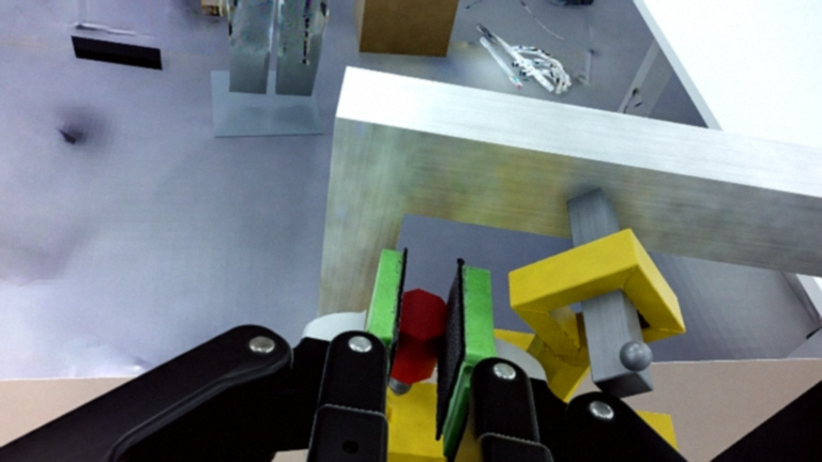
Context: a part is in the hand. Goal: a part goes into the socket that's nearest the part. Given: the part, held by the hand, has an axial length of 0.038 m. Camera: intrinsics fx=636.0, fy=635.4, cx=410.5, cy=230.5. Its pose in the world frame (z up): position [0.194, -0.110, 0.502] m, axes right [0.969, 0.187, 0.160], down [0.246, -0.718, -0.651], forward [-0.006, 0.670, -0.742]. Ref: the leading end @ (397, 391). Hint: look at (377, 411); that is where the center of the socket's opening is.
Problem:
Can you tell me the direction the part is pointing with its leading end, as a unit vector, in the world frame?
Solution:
[0.01, -0.08, -1.00]
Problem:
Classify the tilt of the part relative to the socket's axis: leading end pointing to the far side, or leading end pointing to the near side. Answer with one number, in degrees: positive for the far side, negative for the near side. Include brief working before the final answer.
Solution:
Leading end at (397, 391)
30 mm back along its center line: (415, 331)
If it were straight, that would be at (414, 338)
The difference has a component of 7.4 px to the far side
At about 3.2 px/mm, that's 7.4 / 3.2 = 2.3 mm
Its tail end leans asin(2.3 / 30) = 4° that way, so its leading end points to the near side
Answer: -4
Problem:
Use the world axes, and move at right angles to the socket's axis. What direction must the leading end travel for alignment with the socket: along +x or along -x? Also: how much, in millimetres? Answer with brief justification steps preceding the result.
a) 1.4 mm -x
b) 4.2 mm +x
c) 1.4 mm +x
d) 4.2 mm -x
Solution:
Move right ≈ -4.0 mm, along [1.00, -0.05, 0.00]
Move to the far side ≈ -4.1 mm, along [0.05, 1.00, 0.00]
x: -4.0 × 1.0 + -4.1 × 0.05 = -4.2 mm
Answer: d
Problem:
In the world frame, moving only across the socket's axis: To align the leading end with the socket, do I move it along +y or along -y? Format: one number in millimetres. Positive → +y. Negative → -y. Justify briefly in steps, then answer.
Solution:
Move right ≈ -4.0 mm, along [1.00, -0.05, 0.00]
Move to the far side ≈ -4.1 mm, along [0.05, 1.00, 0.00]
y: -4.0 × -0.05 + -4.1 × 1.0 = -3.9 mm
Answer: -3.9
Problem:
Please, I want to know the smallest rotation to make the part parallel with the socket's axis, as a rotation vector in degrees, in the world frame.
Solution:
[4, 0, 0]
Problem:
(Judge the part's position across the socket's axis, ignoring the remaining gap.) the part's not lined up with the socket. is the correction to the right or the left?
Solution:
to the left
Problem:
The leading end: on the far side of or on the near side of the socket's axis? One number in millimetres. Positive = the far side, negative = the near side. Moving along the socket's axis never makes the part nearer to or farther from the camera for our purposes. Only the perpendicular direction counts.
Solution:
4.1
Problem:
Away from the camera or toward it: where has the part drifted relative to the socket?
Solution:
Away from it
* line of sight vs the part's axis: 33 degrees
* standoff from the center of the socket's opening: 8.2 mm
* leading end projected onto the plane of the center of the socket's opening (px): (394, 403)
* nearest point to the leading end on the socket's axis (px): (381, 399)
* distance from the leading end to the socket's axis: 5.7 mm
